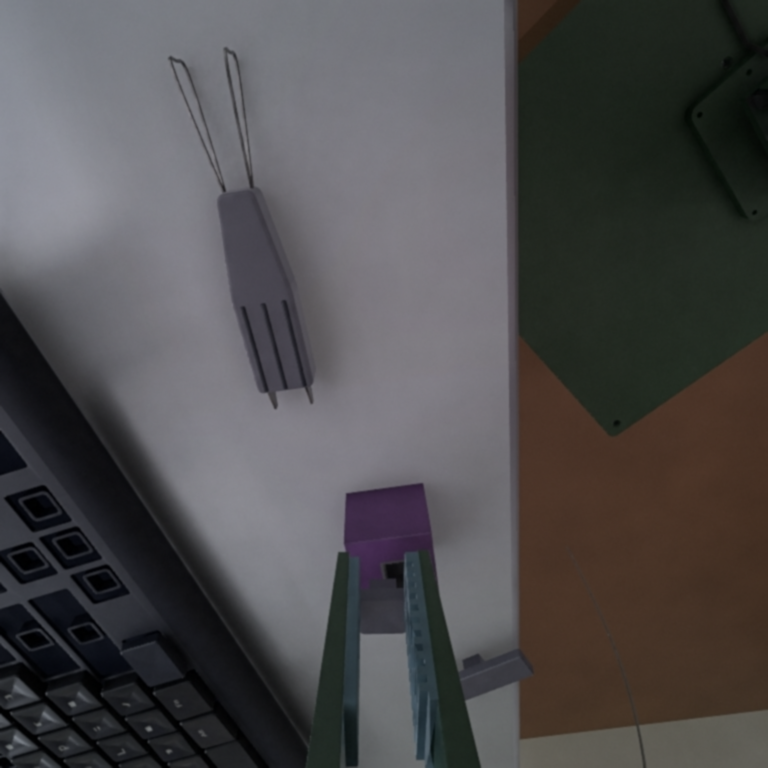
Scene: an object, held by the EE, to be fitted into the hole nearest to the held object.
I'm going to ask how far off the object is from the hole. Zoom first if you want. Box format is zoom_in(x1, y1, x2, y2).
zoom_in(320, 530, 470, 680)
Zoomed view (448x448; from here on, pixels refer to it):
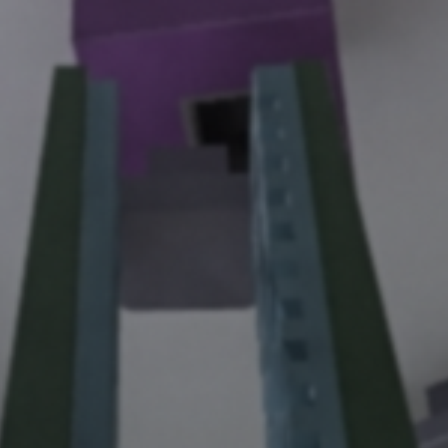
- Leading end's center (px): (186, 174)
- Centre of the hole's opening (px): (253, 136)
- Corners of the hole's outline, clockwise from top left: (188, 103), (304, 88), (316, 169), (203, 183)
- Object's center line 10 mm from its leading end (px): (189, 251)
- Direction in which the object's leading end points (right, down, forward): [-0.03, -0.44, 0.90]
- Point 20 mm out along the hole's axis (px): (267, 289)
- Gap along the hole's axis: 7.3 mm
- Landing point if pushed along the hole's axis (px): (184, 122)
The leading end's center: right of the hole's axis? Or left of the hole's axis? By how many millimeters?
Left, 7.9 mm
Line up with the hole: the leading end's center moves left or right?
Right
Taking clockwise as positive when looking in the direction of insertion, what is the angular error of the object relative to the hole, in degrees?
9°
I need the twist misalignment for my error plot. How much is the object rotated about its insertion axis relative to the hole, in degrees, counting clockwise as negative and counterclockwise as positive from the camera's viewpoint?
-9°
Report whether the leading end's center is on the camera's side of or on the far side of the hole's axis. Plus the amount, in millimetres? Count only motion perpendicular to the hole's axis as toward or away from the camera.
Camera's side, 3.1 mm
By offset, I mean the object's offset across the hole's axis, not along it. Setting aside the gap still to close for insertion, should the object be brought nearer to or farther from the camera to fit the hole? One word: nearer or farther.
farther
